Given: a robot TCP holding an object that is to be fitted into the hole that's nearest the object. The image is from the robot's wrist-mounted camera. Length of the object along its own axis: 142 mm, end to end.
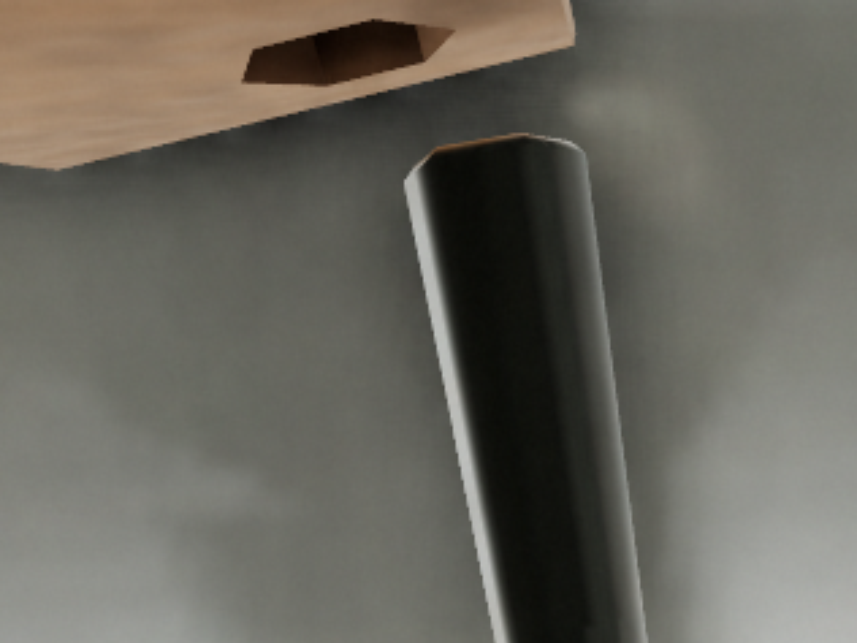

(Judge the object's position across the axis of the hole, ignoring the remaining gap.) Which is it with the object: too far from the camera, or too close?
Too close to the camera, 4.2 mm.
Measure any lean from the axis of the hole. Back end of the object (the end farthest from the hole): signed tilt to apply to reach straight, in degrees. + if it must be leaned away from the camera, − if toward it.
4°
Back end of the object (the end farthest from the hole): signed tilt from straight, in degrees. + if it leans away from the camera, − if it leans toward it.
-4°
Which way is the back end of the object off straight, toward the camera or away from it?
Toward the camera, by 4°.
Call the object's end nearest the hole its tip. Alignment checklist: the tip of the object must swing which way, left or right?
left
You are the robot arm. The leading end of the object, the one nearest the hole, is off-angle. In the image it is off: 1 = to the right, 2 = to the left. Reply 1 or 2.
1
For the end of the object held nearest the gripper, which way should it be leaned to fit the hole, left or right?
right
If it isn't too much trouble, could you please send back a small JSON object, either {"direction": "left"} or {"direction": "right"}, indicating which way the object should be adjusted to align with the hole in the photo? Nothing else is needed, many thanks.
{"direction": "left"}
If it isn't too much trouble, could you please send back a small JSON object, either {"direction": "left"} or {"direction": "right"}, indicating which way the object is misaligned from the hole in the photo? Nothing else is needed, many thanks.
{"direction": "right"}
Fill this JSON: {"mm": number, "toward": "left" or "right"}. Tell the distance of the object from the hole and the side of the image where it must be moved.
{"mm": 5.7, "toward": "left"}
